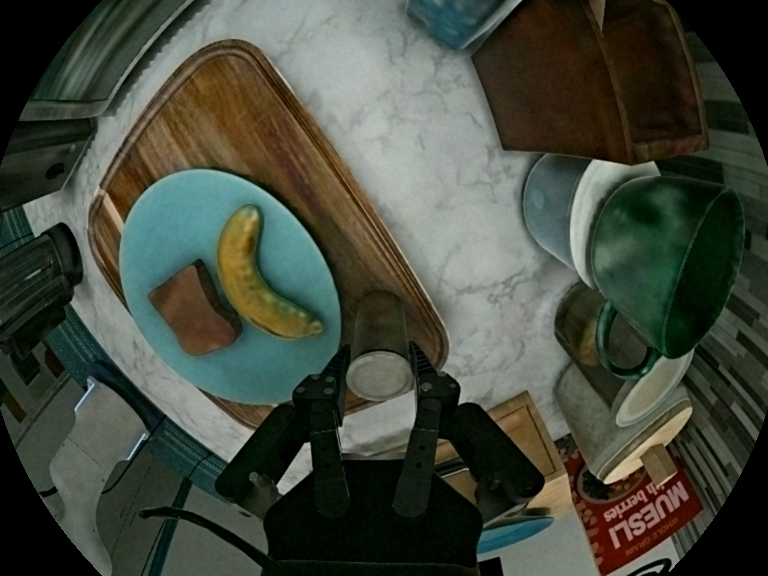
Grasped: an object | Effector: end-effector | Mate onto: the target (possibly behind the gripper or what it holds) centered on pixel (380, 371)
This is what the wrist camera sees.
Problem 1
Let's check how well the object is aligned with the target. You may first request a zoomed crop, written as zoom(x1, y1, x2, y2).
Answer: zoom(310, 320, 410, 420)
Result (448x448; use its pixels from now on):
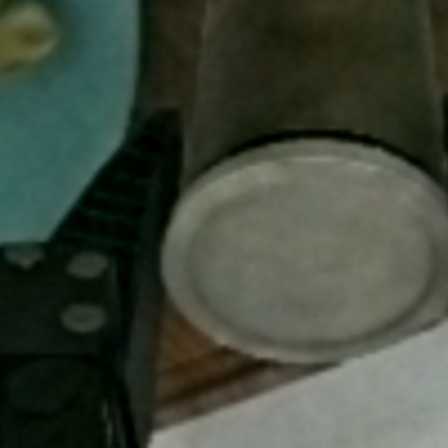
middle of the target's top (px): (316, 231)
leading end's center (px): (312, 246)
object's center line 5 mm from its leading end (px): (312, 272)
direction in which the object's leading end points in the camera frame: [-0.01, -0.47, 0.88]
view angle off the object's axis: 46°
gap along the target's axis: 2.8 mm
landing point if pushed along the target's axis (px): (312, 233)
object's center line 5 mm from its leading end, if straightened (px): (312, 271)
